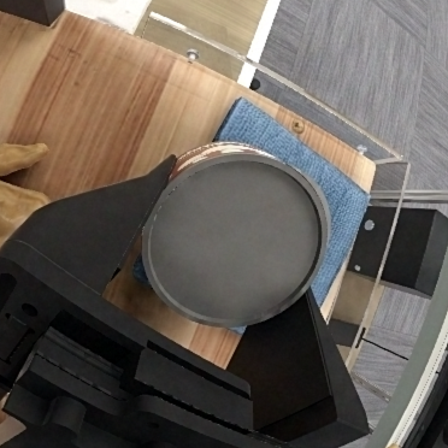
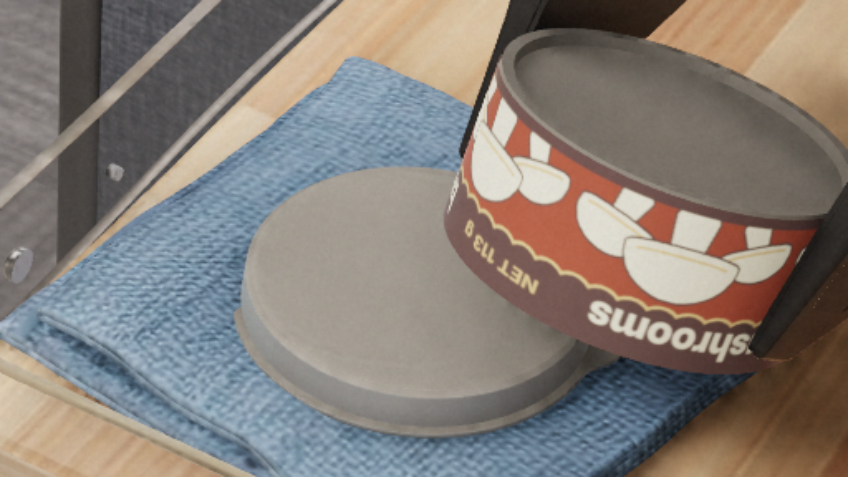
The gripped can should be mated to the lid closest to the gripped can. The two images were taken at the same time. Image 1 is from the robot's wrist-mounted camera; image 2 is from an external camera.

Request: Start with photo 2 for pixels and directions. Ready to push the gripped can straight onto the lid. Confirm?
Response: Not yet. Tilt the gripped can's rear end 12 deg to the left and 16 deg nearer to the camera, pivoting on its leading end. Shift the gripped can 34.9 mm to the left and 6.6 mm further from the camera. Then push it straight on.
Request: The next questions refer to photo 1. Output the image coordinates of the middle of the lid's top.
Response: (282, 228)
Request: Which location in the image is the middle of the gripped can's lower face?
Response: (224, 219)
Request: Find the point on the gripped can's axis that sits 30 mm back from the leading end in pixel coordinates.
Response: (238, 249)
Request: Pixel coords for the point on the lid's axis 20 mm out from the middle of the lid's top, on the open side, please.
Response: (304, 232)
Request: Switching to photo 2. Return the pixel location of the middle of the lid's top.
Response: (420, 274)
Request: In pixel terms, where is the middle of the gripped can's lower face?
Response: (621, 271)
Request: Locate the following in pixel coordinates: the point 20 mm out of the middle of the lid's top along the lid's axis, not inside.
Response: (430, 187)
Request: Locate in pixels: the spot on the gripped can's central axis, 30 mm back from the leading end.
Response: (681, 120)
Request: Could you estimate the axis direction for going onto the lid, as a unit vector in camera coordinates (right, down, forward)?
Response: [-0.09, 0.76, 0.65]
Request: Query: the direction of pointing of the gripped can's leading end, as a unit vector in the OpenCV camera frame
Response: [-0.31, 0.86, 0.41]
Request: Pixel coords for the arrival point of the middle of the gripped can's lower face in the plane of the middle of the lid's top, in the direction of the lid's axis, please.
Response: (612, 326)
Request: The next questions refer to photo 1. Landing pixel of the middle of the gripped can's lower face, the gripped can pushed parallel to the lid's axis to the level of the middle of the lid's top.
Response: (214, 217)
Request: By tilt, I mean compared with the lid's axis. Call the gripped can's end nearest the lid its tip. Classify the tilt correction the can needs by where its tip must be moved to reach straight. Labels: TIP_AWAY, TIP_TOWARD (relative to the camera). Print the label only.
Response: TIP_TOWARD
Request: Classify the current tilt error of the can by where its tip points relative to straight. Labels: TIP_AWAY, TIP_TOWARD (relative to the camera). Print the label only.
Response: TIP_AWAY
